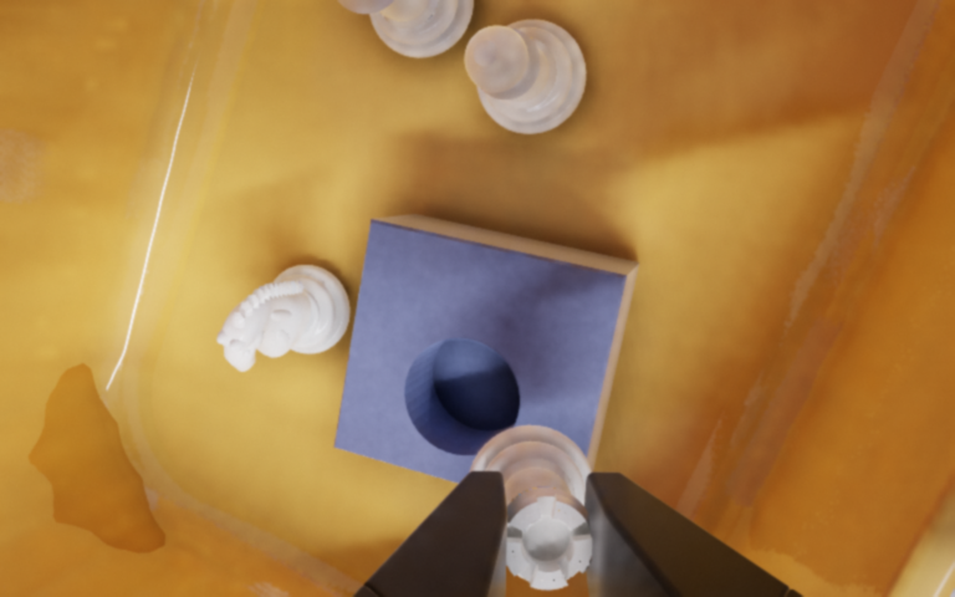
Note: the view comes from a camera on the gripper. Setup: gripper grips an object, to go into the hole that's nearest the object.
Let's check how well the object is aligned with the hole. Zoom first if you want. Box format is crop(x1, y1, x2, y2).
crop(360, 107, 850, 597)
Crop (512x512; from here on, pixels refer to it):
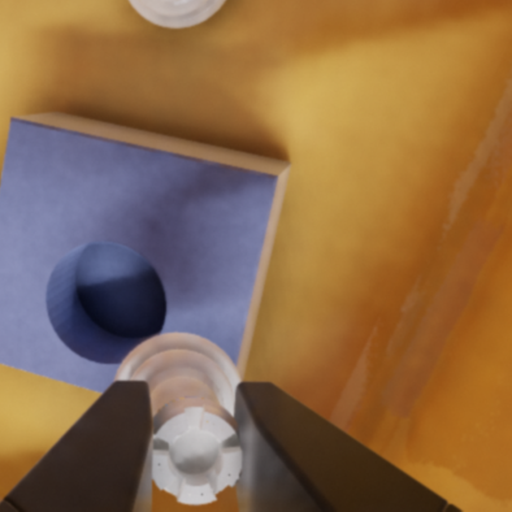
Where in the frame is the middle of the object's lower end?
(176, 395)
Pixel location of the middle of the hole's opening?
(105, 303)
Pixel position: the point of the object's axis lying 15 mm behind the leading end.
(185, 424)
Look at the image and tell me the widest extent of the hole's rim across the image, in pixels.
126
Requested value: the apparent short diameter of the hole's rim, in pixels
116
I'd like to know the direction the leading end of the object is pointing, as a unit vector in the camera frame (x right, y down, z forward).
[-0.02, -0.03, 1.00]
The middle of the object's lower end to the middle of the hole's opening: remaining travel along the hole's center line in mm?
21.1 mm
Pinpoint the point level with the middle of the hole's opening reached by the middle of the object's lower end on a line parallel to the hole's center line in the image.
(203, 352)
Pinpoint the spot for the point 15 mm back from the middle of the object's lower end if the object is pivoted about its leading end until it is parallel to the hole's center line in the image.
(151, 435)
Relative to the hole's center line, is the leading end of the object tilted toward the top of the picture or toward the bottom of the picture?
Down
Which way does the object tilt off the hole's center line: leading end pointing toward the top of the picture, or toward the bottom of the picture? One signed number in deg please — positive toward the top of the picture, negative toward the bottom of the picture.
-6.1
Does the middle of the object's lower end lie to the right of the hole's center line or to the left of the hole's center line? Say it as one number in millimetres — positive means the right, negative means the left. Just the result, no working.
16.9
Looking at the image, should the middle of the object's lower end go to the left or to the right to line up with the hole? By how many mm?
16.9 mm left
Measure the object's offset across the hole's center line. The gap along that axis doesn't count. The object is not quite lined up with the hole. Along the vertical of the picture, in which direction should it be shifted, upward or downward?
Upward
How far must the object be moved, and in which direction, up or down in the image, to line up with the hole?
7.2 mm up
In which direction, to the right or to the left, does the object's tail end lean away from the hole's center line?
Right
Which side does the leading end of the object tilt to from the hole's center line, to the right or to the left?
Left
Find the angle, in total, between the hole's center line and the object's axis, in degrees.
17.6
